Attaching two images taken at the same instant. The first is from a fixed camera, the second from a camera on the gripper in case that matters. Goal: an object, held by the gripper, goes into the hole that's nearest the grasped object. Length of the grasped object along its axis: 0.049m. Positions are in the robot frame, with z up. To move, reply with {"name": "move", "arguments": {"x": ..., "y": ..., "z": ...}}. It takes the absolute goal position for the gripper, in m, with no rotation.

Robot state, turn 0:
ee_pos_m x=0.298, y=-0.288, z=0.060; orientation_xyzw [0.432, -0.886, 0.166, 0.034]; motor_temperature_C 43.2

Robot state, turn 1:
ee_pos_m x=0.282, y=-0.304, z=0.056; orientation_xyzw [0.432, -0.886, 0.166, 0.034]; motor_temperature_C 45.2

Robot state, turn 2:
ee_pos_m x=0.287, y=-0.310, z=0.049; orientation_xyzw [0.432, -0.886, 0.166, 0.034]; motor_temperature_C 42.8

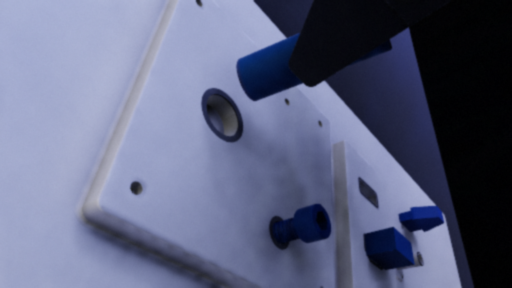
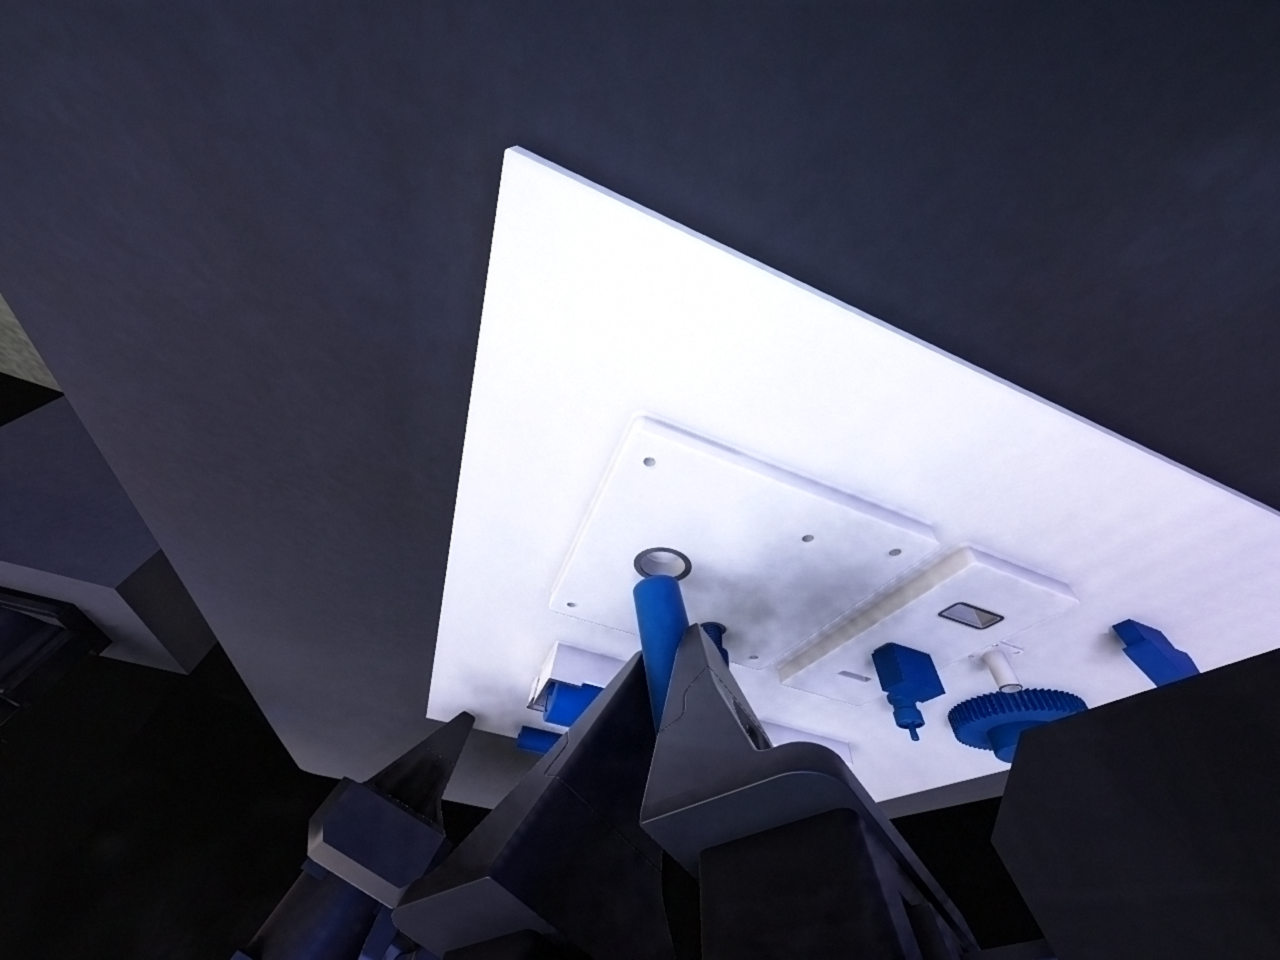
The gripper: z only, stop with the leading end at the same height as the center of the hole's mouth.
{"name": "move", "arguments": {"x": 0.287, "y": -0.310, "z": 0.034}}
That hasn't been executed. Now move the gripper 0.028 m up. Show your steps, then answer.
Now at x=0.287, y=-0.310, z=0.049
Move by x=0.000, y=0.000, z=0.028
x: 0.287 + 0.000 = 0.287
y: -0.310 + 0.000 = -0.310
z: 0.049 + 0.028 = 0.077
Answer: {"name": "move", "arguments": {"x": 0.287, "y": -0.310, "z": 0.077}}
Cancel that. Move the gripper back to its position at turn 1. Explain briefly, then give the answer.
Now at x=0.287, y=-0.310, z=0.049
Move by x=-0.005, y=0.006, z=0.007
x: 0.287 - 0.005 = 0.282
y: -0.310 + 0.006 = -0.304
z: 0.049 + 0.007 = 0.056
Answer: {"name": "move", "arguments": {"x": 0.282, "y": -0.304, "z": 0.056}}
